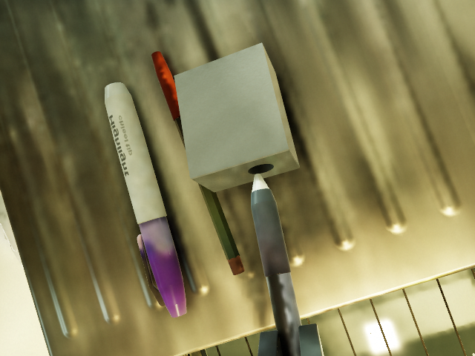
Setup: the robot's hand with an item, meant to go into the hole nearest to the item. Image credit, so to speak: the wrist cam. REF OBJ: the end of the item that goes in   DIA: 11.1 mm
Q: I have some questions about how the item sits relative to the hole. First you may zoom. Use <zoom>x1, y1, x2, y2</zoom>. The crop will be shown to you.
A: <zoom>190, 120, 330, 260</zoom>
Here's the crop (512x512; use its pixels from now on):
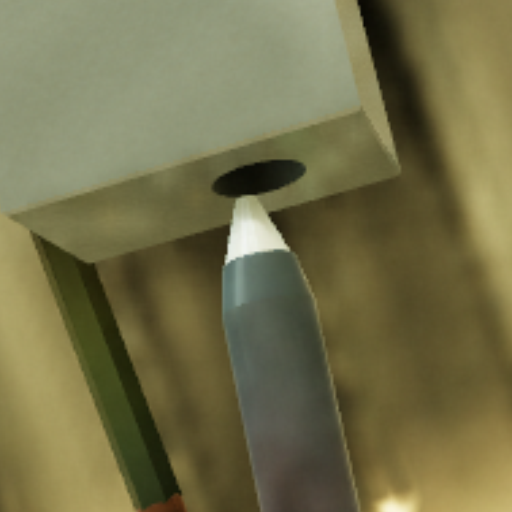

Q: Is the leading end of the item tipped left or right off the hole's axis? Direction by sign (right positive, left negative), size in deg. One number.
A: +0.5

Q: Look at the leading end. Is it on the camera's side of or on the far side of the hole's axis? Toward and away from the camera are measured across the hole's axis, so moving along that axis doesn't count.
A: camera's side

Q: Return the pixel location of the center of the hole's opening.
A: [258, 178]

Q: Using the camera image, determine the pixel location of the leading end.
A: [245, 197]

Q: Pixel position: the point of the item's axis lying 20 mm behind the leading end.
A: [278, 357]

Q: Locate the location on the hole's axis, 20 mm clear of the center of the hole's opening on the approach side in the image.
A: [292, 331]

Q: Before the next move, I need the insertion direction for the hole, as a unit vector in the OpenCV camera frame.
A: [-0.19, -0.93, 0.32]

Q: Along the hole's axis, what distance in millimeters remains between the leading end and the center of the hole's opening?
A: 3.9 mm

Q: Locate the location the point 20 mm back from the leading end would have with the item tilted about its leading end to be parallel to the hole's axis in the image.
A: [280, 356]

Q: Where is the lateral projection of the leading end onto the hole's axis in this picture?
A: [265, 207]

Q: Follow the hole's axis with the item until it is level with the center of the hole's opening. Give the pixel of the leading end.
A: [239, 168]
